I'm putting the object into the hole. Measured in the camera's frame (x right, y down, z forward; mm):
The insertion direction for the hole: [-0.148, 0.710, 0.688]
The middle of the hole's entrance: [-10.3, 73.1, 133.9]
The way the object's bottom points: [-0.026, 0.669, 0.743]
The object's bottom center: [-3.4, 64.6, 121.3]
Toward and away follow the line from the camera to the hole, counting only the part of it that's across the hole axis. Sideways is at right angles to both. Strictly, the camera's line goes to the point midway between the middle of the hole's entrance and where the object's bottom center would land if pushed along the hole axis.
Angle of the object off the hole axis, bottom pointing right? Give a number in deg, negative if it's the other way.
+6
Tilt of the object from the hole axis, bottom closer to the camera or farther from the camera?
Farther
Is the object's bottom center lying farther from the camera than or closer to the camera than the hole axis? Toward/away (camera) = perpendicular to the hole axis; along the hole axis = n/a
Closer
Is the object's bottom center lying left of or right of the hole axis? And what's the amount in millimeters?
5 mm right
